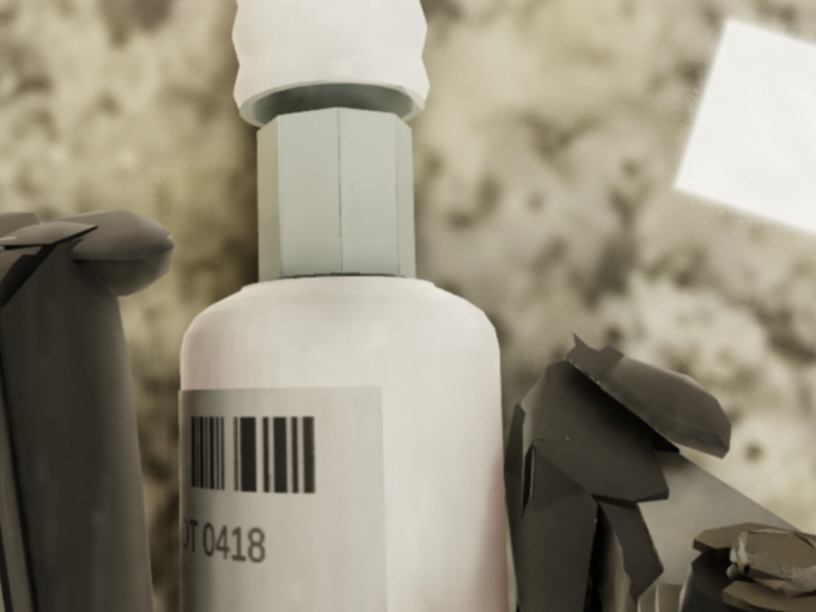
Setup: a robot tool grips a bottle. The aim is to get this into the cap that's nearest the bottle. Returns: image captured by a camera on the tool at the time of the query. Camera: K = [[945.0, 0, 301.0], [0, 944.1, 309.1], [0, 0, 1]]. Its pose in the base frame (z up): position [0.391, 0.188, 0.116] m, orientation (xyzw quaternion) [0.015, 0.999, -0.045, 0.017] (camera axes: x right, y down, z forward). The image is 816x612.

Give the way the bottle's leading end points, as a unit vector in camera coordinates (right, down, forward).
[-0.02, -1.00, 0.09]
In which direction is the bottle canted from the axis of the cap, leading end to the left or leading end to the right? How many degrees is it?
0.7° right
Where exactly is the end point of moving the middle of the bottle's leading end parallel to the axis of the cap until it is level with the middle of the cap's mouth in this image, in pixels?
(333, 104)
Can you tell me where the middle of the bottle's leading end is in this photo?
(334, 130)
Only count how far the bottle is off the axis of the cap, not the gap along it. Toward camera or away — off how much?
1.8 mm toward the camera.
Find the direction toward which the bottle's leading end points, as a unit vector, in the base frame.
[-0.01, -1.00, 0.00]
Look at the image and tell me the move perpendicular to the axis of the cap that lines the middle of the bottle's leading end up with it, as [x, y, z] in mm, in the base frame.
[0.2, 0.0, -1.8]
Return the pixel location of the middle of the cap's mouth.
(331, 109)
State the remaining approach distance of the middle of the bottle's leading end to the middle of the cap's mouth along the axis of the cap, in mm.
2.8 mm
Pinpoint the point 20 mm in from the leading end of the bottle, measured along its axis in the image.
(338, 320)
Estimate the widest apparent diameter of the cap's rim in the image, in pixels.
165
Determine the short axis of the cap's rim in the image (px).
49
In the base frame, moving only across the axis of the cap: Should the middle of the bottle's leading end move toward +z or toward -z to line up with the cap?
-z
